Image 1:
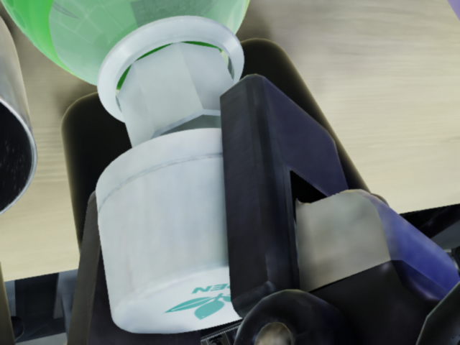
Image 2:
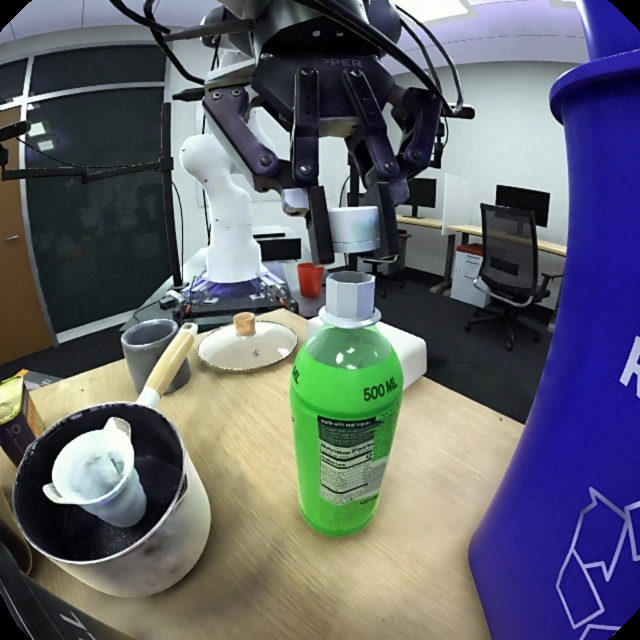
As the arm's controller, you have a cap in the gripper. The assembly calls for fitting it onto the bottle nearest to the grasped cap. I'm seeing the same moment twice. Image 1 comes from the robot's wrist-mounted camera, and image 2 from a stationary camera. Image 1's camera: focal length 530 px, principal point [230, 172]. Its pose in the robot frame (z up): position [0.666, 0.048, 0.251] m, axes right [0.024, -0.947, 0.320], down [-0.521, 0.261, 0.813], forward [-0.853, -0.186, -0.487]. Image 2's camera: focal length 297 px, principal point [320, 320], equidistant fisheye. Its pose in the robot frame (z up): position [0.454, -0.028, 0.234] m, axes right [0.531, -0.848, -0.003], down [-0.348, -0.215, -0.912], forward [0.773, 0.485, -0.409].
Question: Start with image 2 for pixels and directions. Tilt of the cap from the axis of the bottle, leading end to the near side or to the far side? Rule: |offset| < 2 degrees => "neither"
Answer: neither

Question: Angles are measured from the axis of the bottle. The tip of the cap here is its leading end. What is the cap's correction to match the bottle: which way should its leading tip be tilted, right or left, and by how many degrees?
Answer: Left, 5 degrees

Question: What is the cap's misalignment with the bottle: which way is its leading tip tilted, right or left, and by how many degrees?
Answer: Right, 5 degrees

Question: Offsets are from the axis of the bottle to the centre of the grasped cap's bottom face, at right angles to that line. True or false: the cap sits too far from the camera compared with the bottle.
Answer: True

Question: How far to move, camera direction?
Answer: 12 mm toward the camera.
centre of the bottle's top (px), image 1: [199, 149]
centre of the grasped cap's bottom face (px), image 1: [186, 180]
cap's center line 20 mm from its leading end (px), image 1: [213, 297]
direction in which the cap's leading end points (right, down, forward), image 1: [-0.23, -0.84, 0.48]
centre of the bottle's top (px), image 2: [351, 277]
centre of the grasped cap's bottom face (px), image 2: [351, 248]
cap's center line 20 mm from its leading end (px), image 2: [348, 209]
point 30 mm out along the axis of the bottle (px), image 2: [352, 215]
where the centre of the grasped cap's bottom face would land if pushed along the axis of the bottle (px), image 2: [350, 270]
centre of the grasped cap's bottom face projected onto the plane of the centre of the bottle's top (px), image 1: [167, 123]
